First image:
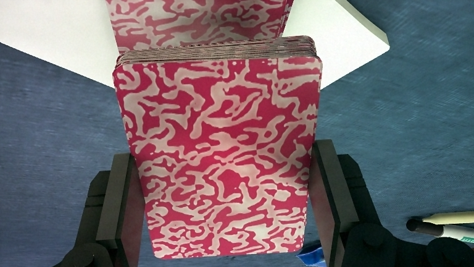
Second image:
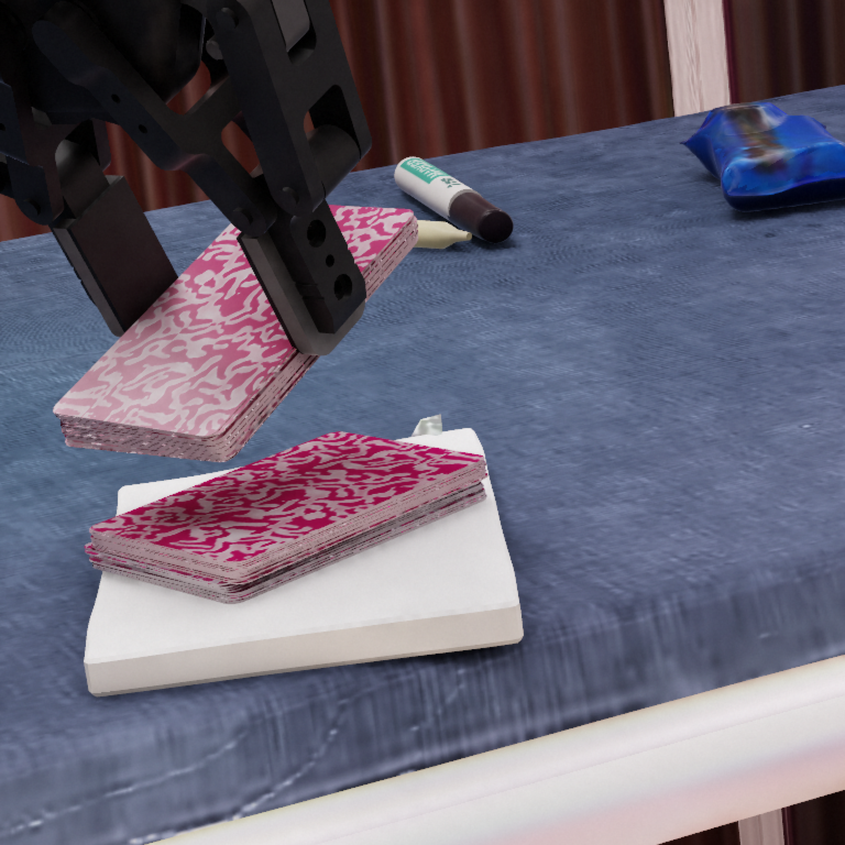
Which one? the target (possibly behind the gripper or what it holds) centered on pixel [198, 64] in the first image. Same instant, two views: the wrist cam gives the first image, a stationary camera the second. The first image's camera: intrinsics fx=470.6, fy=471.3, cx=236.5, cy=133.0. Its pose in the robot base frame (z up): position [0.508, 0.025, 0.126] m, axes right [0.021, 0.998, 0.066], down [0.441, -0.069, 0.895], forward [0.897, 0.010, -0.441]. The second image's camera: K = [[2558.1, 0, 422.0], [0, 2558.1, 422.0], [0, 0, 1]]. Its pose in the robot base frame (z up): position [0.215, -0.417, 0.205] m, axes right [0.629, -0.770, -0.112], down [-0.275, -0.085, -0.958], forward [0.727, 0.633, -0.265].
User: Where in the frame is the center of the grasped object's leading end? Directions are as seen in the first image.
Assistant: (226, 154)
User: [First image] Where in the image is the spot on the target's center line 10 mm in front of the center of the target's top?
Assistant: (199, 87)
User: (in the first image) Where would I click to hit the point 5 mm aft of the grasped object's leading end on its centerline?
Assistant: (227, 164)
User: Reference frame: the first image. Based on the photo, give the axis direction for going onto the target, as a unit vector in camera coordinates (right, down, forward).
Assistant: [-0.07, -0.89, 0.44]
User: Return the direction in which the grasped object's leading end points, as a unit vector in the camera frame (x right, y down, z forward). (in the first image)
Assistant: [-0.05, -0.63, 0.77]
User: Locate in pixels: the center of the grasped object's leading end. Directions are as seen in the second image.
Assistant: (245, 341)
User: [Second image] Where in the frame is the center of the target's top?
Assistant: (289, 490)
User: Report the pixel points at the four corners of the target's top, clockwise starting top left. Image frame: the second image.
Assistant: (82, 525), (334, 430), (492, 455), (237, 559)
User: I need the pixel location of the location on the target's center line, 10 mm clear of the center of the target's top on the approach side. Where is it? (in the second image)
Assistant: (284, 452)
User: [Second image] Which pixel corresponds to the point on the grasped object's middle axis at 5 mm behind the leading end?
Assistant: (236, 326)
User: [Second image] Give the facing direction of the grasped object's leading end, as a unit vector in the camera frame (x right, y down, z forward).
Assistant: [0.36, 0.76, 0.54]
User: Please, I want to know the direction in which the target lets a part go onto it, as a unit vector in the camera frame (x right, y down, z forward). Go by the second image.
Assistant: [0.11, 0.96, 0.27]
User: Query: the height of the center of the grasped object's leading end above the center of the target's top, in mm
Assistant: 38.1 mm
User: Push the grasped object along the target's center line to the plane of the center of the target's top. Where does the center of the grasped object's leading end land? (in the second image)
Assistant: (264, 486)
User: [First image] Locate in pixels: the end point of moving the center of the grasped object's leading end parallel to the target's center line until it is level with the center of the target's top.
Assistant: (220, 63)
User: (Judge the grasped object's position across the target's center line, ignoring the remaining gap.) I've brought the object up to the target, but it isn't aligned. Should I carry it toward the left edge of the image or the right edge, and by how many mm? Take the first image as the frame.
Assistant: The left edge, 8.6 mm
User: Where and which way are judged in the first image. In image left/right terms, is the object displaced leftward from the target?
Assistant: No
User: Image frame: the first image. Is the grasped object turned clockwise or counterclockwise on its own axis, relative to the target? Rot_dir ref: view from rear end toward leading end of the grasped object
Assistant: counterclockwise
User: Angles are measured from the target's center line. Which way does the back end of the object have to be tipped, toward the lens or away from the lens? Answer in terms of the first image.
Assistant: Away from the lens
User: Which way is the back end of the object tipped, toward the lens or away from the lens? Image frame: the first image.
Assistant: Toward the lens
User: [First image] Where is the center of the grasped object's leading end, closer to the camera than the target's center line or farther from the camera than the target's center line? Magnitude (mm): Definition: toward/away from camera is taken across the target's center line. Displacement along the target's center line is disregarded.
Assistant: closer, 0.5 mm
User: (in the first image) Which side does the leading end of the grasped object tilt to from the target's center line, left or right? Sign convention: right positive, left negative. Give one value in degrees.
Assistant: 1
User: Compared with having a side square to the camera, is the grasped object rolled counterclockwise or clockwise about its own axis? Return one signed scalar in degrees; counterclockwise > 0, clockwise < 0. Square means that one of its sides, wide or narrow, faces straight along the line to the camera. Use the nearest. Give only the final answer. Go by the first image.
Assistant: 2
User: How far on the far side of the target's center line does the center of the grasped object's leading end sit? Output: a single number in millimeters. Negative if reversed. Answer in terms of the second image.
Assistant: 6.0
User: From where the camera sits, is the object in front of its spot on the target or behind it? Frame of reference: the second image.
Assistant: behind
